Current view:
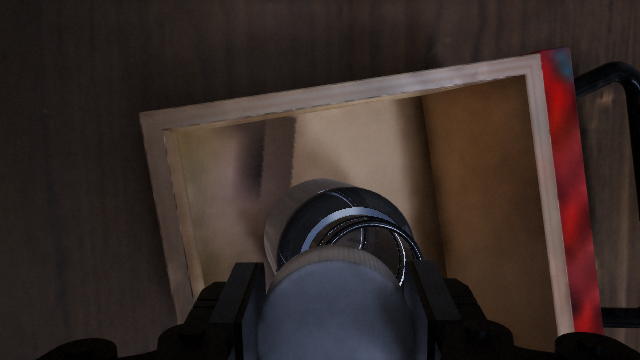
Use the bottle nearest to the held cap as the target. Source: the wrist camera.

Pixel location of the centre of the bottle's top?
(371, 277)

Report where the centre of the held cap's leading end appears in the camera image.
(334, 314)

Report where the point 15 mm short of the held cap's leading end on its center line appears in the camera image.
(335, 333)

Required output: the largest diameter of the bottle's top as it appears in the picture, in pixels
117 px

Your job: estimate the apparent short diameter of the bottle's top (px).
110 px

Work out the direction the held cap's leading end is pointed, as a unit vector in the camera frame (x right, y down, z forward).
[0.02, -0.09, 1.00]

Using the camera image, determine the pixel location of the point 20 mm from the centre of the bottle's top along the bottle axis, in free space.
(392, 295)

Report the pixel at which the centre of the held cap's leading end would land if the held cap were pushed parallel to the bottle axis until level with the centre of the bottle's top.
(325, 302)

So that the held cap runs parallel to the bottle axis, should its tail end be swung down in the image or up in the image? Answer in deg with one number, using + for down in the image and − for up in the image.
-1.4

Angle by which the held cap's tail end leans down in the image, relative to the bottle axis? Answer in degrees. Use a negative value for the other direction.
1.4

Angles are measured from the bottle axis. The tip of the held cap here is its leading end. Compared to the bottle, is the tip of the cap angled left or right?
Right.

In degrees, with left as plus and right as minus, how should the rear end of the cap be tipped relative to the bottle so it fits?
-11.8°

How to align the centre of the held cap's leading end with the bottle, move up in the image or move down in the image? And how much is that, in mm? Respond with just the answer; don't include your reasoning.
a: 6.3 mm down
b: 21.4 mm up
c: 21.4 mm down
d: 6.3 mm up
d

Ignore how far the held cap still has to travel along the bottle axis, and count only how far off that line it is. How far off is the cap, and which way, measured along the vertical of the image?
6.3 mm toward the bottom
